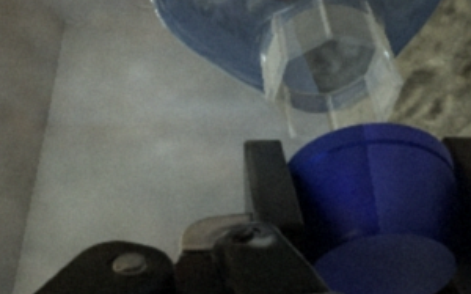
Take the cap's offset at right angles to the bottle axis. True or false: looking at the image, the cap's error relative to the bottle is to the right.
True
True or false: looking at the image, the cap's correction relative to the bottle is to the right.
False
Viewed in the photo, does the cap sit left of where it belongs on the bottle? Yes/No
No
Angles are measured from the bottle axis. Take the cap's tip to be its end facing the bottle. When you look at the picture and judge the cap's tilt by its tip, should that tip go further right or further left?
The tip should go further left.
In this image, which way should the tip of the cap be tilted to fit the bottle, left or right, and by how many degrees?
Left, 4.3 degrees
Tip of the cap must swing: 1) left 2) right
1
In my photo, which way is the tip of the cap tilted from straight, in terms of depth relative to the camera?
Toward the camera
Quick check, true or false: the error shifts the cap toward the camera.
False
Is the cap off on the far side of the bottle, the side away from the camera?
Yes
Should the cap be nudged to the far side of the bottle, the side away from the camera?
No
